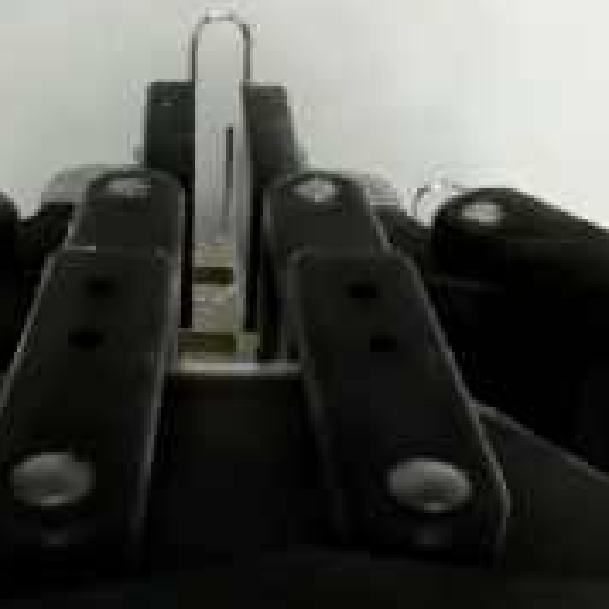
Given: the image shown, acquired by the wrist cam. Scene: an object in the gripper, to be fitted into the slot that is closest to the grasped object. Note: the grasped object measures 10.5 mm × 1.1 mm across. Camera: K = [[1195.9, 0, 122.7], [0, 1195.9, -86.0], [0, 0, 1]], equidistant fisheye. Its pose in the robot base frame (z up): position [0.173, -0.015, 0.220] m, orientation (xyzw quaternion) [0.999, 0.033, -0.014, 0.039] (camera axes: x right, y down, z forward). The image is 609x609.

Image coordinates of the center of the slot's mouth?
[192, 341]
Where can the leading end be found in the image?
[210, 306]
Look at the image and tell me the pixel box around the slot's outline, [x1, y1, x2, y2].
[144, 328, 239, 355]
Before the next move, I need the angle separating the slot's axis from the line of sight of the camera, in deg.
51 degrees
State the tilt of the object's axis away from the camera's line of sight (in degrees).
59 degrees
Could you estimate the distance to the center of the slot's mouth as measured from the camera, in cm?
19.8 cm
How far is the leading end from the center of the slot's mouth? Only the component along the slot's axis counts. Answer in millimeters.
7.2 mm
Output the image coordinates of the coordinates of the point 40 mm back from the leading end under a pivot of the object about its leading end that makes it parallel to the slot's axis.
[234, 84]
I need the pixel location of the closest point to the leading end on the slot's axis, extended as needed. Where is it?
[196, 307]
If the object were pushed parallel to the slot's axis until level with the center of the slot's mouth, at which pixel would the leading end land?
[206, 340]
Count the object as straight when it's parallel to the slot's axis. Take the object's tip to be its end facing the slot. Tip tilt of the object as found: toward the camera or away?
As found, the tip is tilted 6° toward the camera.
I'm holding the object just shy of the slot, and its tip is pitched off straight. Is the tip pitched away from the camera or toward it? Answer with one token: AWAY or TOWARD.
TOWARD
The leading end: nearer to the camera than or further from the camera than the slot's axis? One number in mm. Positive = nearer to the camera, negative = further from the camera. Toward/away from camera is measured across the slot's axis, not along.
-0.7
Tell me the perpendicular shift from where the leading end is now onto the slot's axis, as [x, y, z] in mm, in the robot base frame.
[-2.3, -0.1, 0.5]
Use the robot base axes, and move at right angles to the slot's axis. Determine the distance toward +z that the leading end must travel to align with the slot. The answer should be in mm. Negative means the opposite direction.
+0.5
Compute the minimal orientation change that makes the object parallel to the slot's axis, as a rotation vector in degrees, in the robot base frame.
[7, 1, -4]
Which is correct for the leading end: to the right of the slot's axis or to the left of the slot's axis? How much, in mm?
Right, 2.2 mm
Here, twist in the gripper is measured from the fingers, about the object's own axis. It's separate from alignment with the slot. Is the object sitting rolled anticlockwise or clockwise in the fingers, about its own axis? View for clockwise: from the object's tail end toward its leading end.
Anticlockwise
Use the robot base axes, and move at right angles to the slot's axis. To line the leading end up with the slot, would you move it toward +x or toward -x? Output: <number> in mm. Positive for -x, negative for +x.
+2.3
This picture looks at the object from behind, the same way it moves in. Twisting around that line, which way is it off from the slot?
Counterclockwise.
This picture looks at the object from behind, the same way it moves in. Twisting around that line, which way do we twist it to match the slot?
Clockwise.
